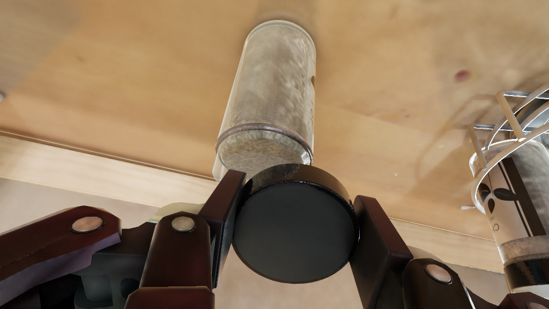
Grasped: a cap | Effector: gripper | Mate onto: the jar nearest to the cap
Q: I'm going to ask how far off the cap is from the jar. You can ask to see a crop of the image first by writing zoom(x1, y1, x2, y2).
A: zoom(160, 39, 430, 309)
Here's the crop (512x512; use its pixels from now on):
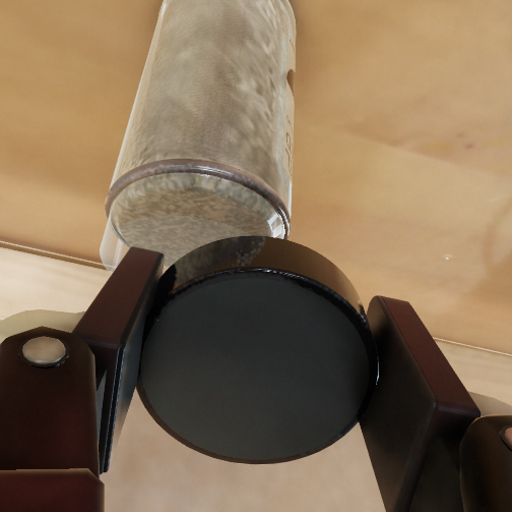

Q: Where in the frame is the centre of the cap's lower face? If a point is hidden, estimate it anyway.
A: [253, 334]

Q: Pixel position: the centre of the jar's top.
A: [190, 269]

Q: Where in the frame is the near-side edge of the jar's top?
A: [190, 217]

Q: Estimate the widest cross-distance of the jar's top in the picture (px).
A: 185

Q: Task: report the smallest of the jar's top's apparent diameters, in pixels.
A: 88

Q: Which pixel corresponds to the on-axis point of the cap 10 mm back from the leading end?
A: [253, 368]

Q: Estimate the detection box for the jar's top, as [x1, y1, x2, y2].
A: [99, 216, 282, 307]

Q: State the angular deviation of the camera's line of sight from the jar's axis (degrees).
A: 62

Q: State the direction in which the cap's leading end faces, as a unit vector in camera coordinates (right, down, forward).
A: [0.06, -0.40, 0.91]

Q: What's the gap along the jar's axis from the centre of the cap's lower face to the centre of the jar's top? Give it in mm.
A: 14.0 mm

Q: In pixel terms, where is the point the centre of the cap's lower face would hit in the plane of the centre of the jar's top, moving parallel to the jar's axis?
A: [257, 273]

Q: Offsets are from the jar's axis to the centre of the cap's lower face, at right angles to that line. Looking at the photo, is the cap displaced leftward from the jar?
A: No

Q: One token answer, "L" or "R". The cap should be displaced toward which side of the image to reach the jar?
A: L

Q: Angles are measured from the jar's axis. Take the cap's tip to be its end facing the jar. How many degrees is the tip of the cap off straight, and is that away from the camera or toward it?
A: 32°, away from the camera

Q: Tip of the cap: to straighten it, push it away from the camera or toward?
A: Toward

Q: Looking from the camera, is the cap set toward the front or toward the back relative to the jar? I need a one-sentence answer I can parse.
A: It is set toward the front.

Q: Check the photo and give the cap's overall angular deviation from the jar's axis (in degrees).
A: 32

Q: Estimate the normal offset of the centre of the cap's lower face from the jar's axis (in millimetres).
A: 14.8
